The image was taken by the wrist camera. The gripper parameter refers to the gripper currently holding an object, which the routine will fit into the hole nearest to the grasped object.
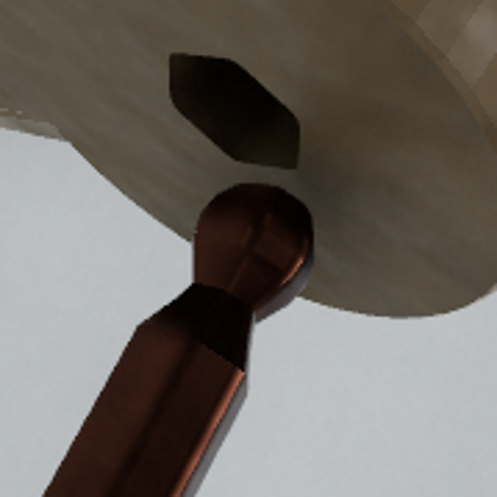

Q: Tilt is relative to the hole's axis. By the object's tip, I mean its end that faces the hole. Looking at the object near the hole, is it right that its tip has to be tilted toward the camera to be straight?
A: No
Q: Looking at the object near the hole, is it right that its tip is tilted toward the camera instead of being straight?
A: Yes
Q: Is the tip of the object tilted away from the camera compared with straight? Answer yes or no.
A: no
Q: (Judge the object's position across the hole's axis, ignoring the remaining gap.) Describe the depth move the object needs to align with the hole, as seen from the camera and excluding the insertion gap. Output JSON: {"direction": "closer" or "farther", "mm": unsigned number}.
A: {"direction": "closer", "mm": 2}
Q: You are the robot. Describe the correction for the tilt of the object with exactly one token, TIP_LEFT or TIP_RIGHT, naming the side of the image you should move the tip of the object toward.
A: TIP_RIGHT
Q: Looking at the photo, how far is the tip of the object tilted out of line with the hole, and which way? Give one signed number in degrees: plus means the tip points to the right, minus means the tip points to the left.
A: -6°
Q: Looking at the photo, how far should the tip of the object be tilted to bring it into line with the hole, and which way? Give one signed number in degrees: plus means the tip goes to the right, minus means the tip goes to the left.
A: 6°
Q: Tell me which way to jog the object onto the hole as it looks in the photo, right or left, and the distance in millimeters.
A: Left, 6 millimeters
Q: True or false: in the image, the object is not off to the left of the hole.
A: True
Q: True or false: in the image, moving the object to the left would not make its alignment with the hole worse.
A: True
